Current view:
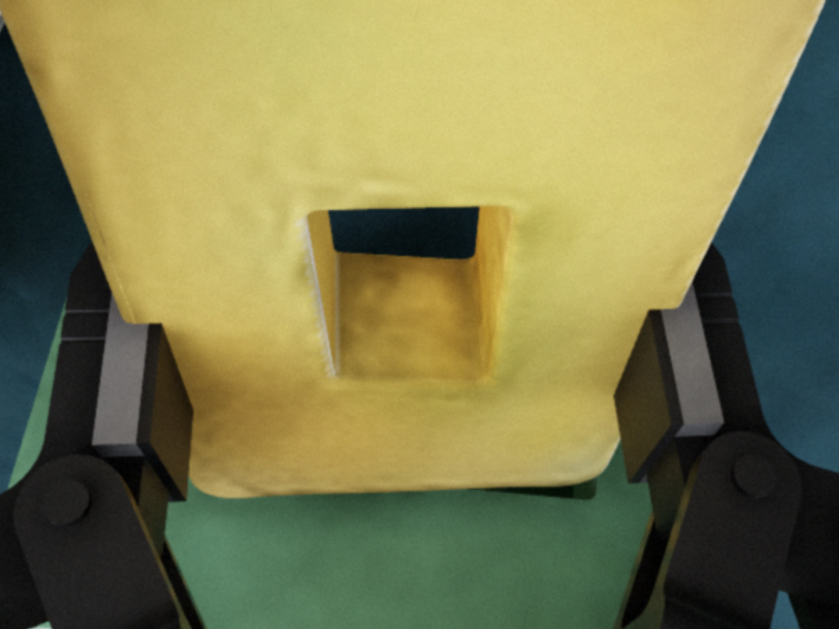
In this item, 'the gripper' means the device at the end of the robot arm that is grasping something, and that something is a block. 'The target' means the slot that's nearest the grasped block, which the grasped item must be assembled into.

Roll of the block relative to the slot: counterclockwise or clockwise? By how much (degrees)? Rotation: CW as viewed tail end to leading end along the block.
9.2 degrees counterclockwise
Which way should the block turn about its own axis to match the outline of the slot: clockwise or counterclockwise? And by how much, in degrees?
9.2 degrees clockwise
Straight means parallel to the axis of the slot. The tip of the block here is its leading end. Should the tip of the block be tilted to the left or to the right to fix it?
The tip should be tilted to the right.
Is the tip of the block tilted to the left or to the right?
The tip is tilted to the left.
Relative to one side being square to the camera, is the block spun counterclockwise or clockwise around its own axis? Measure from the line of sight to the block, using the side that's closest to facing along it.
counterclockwise
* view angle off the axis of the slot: 20.6 degrees
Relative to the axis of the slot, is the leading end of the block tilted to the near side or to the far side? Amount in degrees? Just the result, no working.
8.5 degrees to the near side
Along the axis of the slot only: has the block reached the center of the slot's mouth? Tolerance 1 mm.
no
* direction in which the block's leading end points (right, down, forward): [-0.05, 0.56, 0.83]
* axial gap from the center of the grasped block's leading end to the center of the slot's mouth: 10.1 mm
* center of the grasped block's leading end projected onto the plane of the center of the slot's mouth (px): (402, 450)
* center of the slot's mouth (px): (403, 408)
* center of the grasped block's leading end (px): (400, 433)
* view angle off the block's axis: 27.9 degrees
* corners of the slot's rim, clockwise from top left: (227, 323), (599, 355), (596, 500), (197, 463)
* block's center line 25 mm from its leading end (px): (402, 361)
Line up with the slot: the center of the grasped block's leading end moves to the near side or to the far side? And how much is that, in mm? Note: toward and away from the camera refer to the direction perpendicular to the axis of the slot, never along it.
8.7 mm to the far side
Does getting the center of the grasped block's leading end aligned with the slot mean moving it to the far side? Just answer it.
yes
